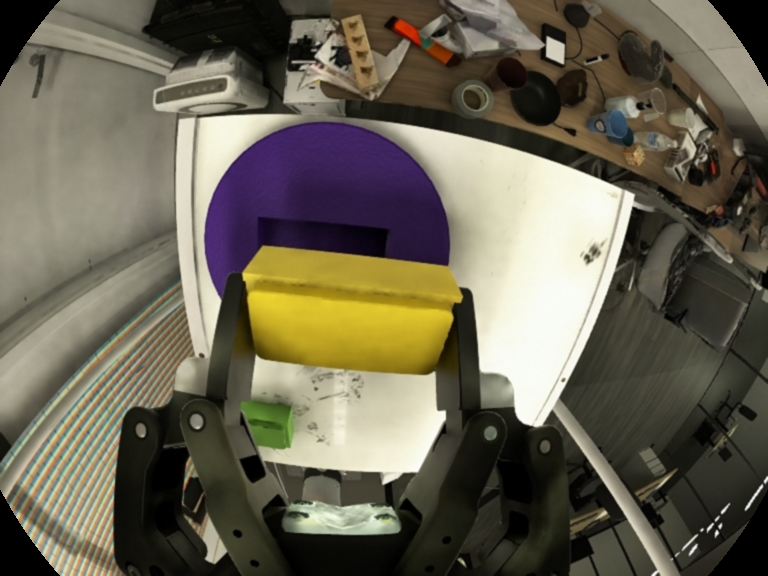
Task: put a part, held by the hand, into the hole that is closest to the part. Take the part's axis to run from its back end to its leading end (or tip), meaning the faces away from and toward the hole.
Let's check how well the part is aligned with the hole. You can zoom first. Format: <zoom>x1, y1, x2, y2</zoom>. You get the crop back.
<zoom>170, 100, 490, 420</zoom>
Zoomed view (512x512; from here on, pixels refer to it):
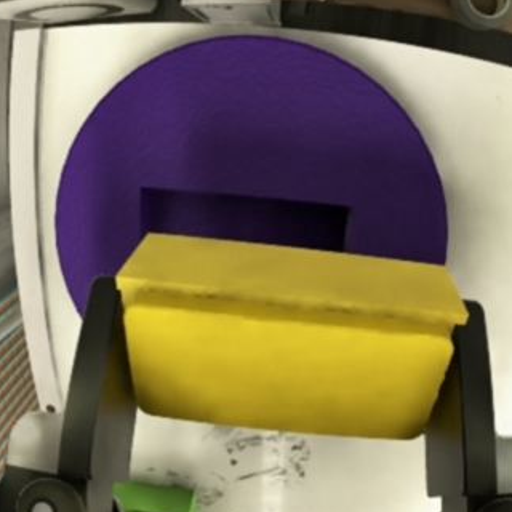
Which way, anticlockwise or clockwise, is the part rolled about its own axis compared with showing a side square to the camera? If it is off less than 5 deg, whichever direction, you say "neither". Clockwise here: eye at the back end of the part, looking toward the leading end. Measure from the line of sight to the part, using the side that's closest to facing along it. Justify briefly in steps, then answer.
Across its leading end, its midline runs from (151, 297) to (428, 326)
Square to the camera, that would run from (151, 298) to (428, 325)
So it's rolled about 1° clockwise
Answer: neither
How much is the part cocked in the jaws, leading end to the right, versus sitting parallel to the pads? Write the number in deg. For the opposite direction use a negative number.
1
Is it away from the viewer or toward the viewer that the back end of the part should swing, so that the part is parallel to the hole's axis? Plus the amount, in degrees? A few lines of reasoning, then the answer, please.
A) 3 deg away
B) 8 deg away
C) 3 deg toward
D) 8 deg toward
If it were straight, the part would be seen about 25° from end-on
It's seen about 33° from end-on
Its back end leans 33 - 25 = 8° away from the viewer, so its leading end points toward the viewer
Answer: D
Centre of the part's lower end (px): (290, 312)
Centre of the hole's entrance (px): (240, 249)
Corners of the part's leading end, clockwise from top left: (148, 232), (445, 265), (412, 378), (155, 352)
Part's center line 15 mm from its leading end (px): (286, 353)
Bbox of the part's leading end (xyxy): [148, 232, 445, 378]
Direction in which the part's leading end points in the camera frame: [-0.04, -0.52, 0.85]
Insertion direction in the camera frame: [-0.05, -0.40, 0.91]
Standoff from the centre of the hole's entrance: 46.2 mm
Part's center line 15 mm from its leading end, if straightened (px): (286, 345)
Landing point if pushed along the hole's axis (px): (297, 249)
